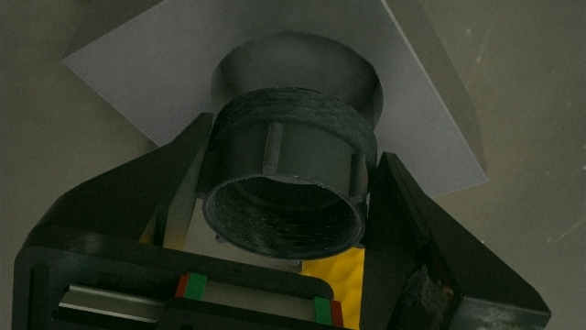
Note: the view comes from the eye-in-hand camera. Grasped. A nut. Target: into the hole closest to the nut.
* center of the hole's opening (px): [296, 102]
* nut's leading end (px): [293, 142]
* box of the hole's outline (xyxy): [210, 30, 383, 160]
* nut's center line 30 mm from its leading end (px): [283, 216]
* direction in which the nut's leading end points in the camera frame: [0.12, -0.80, 0.59]
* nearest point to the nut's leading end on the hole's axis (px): [293, 132]
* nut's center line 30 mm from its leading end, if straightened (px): [286, 214]
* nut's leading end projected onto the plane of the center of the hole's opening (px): [296, 113]
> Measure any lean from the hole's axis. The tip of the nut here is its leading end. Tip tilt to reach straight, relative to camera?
3° away from the camera.
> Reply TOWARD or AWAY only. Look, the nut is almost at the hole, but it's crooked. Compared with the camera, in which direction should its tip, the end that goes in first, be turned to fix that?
AWAY
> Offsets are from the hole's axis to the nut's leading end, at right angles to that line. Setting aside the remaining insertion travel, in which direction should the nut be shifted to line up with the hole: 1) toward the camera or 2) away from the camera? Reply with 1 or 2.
1
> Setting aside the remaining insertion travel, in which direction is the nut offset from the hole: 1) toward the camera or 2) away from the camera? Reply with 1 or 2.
2
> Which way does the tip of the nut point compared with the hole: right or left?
Right
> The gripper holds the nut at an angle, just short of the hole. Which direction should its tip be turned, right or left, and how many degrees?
Left, 2 degrees
